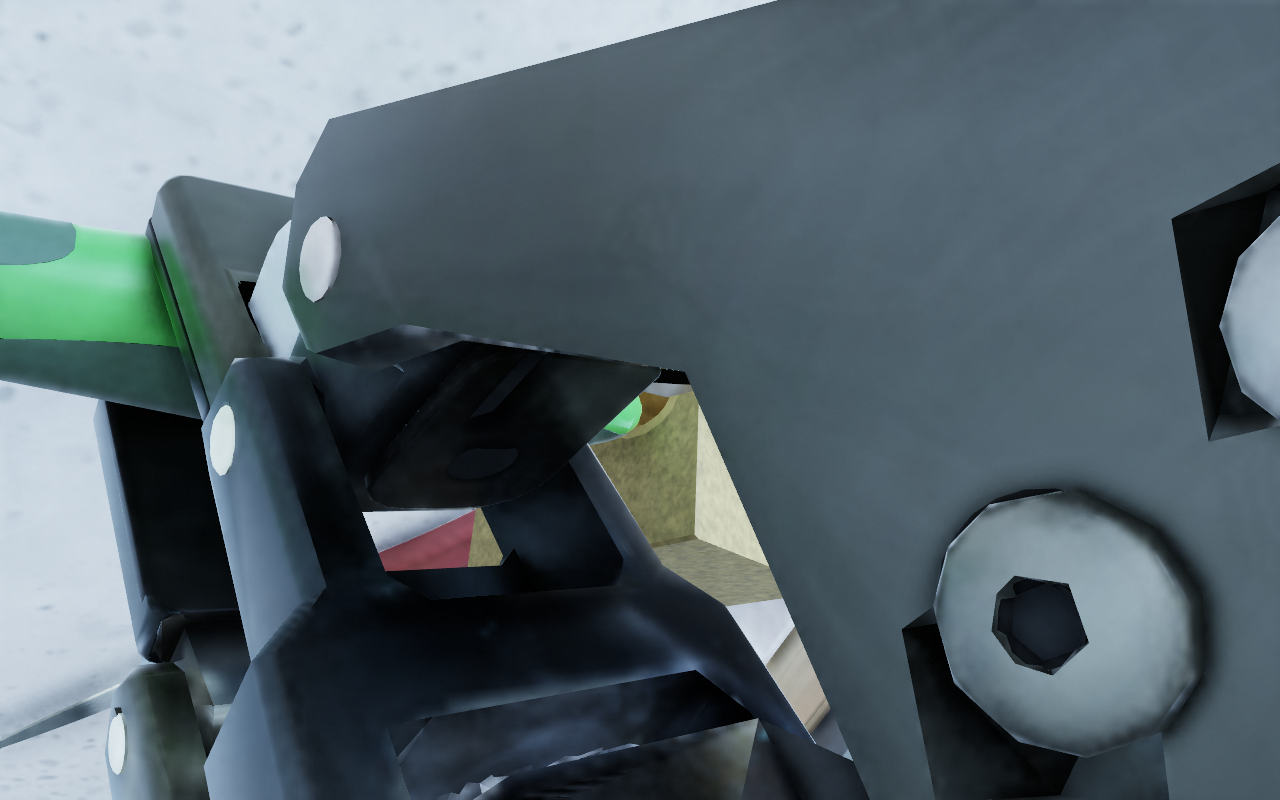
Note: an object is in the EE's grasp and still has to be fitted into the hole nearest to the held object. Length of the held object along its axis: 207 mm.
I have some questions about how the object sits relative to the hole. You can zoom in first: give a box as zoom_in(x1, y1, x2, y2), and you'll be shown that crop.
zoom_in(470, 220, 770, 520)
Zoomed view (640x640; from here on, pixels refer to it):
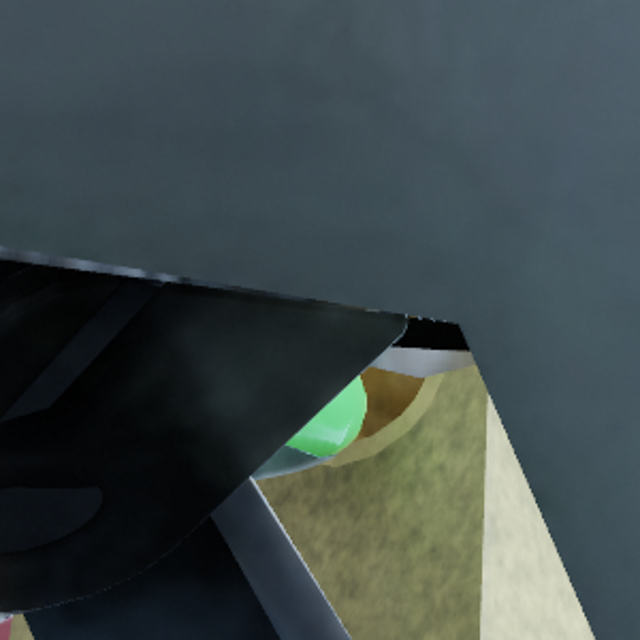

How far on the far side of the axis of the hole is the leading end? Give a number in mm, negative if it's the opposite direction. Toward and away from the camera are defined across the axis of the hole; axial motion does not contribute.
-5.7

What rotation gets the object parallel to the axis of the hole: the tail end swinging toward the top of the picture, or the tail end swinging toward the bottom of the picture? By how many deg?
12° up

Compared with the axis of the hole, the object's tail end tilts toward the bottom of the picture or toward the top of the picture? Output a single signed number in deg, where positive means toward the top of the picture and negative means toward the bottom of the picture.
-12

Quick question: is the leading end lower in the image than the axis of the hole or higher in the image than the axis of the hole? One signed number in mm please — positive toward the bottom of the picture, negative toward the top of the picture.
4.5
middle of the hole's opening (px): (365, 348)
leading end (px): (352, 408)
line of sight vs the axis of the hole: 51°
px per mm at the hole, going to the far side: 8.2
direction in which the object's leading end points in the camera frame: [0.74, 0.14, 0.66]
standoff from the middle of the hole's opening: 3.2 mm
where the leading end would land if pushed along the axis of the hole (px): (381, 423)
